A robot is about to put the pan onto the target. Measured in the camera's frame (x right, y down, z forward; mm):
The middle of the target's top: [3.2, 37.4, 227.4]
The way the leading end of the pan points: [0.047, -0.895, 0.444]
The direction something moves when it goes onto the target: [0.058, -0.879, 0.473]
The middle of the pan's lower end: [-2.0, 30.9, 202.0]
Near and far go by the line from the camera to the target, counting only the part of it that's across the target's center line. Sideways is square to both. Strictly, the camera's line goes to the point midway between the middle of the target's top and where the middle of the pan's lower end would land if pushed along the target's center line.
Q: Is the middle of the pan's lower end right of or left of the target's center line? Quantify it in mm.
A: Left, 5 mm
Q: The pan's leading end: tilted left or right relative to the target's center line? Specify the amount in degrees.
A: Left, 1°
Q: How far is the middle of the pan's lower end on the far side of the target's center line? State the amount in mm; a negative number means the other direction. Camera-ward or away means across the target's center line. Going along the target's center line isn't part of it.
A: -25
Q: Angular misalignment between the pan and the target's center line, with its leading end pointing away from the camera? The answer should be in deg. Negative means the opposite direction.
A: -2
